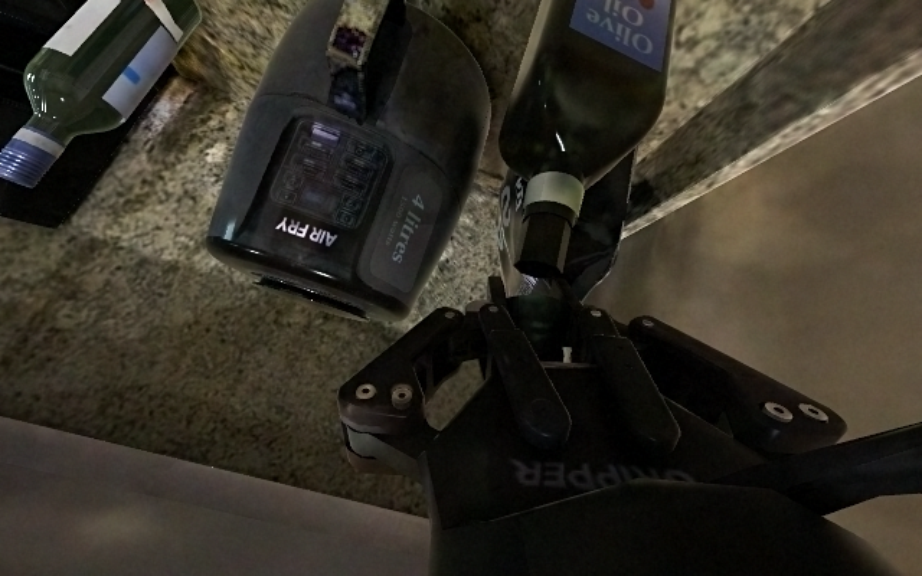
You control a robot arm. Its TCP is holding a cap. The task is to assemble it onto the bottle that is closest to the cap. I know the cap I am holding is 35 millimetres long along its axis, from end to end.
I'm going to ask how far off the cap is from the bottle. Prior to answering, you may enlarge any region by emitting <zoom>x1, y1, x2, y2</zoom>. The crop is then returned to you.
<zoom>420, 230, 570, 380</zoom>
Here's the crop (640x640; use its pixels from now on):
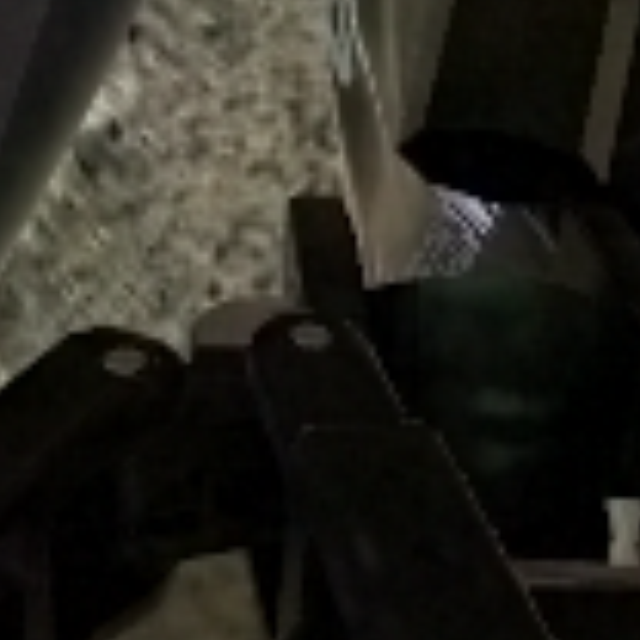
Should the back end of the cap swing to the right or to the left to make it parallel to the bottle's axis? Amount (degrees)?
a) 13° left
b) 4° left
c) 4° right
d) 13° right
a
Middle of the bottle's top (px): (496, 168)
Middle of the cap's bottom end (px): (465, 313)
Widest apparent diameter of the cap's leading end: 259 px
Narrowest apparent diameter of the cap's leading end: 70 px
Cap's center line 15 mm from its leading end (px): (468, 435)
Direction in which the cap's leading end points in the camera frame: [0.05, -0.95, 0.32]
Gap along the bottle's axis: 1.81 cm
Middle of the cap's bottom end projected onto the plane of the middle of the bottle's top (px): (495, 178)
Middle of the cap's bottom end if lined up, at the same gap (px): (465, 305)
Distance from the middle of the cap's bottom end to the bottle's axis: 0.34 cm
